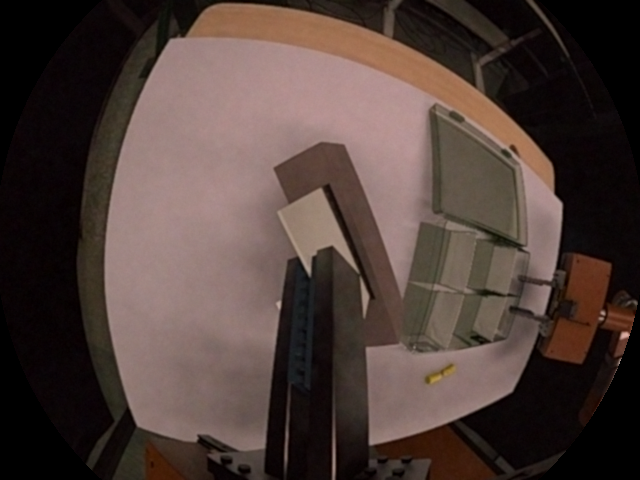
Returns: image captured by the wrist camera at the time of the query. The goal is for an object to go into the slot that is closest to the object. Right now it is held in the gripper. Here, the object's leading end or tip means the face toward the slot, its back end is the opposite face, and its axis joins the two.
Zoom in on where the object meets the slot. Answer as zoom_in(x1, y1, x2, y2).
zoom_in(250, 150, 460, 360)
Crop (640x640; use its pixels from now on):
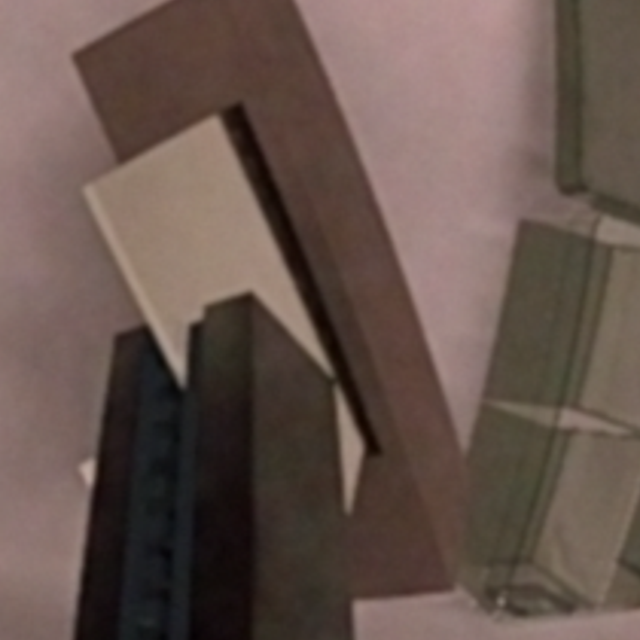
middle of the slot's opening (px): (309, 294)
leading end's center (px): (295, 296)
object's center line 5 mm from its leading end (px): (288, 310)
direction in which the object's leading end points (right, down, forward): [0.30, -0.40, 0.87]
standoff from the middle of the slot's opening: 3.3 mm
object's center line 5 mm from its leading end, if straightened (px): (286, 309)
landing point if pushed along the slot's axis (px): (300, 288)

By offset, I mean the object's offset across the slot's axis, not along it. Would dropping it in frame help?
Yes

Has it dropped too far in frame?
No

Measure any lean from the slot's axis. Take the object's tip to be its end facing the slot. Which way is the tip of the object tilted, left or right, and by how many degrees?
Left, 4.8 degrees

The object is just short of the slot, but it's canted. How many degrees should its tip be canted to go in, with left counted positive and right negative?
-4.8°

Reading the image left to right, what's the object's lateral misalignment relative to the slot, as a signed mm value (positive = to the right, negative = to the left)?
-1.5 mm

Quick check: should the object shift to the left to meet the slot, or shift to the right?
It should shift to the right.

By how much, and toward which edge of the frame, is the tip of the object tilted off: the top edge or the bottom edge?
2.0° toward the top edge

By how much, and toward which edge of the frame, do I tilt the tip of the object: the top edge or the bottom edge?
2.0° toward the bottom edge
